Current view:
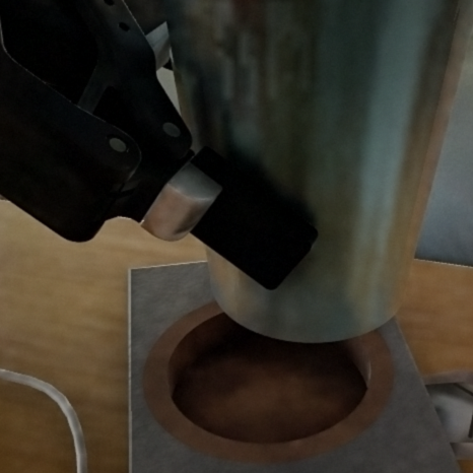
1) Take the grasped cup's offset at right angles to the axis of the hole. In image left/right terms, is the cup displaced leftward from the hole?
No

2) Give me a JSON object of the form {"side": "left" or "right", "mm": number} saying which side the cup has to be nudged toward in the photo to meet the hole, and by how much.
{"side": "left", "mm": 14}

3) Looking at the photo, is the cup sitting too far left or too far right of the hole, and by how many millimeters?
Too far right, 14 mm

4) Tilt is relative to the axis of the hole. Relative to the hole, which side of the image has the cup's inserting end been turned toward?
Left

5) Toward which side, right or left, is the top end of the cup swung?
right

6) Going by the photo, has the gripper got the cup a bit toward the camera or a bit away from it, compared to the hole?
A bit away from the camera, 16 mm.
